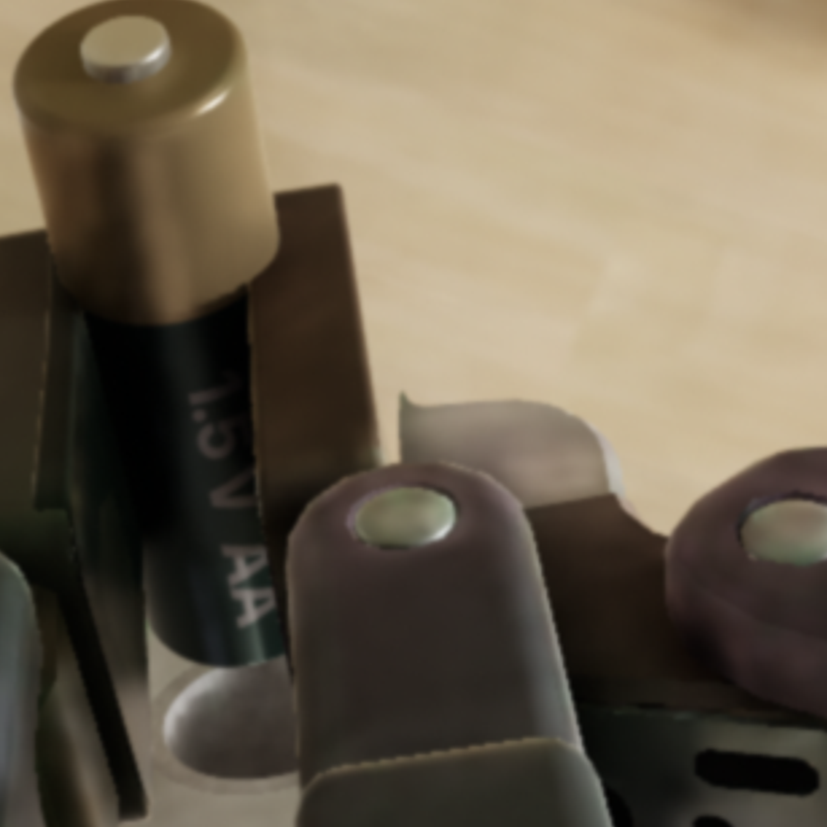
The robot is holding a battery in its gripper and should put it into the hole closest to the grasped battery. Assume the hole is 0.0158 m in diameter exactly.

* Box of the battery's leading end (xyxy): [145, 528, 338, 677]
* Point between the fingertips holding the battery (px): (194, 333)

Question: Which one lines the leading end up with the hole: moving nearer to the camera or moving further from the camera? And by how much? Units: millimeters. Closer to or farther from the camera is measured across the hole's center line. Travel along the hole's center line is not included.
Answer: Nearer, 0.2 mm

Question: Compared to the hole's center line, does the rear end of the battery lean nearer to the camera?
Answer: Yes
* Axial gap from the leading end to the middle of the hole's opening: 9.9 mm
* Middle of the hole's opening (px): (267, 712)
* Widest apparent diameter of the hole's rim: 212 px
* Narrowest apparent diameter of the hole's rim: 123 px
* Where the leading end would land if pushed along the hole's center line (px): (265, 711)
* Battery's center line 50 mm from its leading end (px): (125, 44)
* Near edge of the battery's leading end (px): (257, 675)
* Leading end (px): (241, 600)
